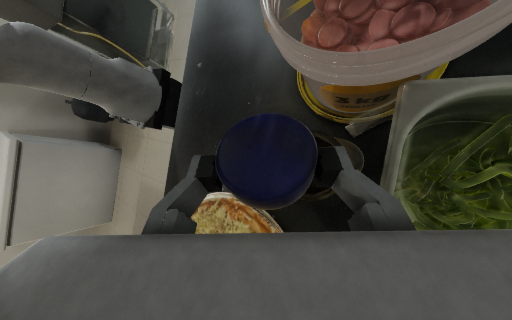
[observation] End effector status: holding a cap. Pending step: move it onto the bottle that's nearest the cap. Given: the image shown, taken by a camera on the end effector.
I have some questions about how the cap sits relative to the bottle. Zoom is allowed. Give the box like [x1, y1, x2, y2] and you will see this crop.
[200, 110, 370, 280]
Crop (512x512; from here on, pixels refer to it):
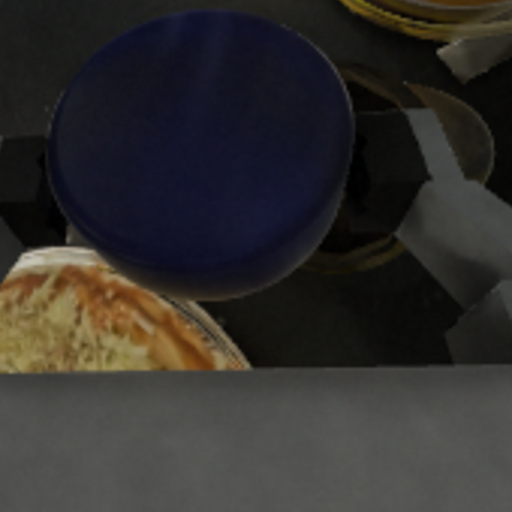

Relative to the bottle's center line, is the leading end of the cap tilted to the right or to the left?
Left

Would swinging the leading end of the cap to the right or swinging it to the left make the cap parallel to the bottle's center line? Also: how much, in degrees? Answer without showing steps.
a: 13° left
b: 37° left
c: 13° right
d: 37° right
c

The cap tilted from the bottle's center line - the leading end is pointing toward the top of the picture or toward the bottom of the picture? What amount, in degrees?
Down, 27°

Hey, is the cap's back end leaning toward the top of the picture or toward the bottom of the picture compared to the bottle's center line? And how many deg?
Up, 27°

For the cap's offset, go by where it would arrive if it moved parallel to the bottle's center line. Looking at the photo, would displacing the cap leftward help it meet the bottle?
No

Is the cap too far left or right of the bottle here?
left
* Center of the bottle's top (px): [312, 164]
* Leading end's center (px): [203, 167]
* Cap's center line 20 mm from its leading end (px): [189, 115]
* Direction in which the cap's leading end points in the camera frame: [0.18, 0.50, 0.85]
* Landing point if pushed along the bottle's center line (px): [238, 168]
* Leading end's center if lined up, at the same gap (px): [290, 161]
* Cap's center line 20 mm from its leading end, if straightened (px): [159, 165]
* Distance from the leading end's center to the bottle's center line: 19 mm
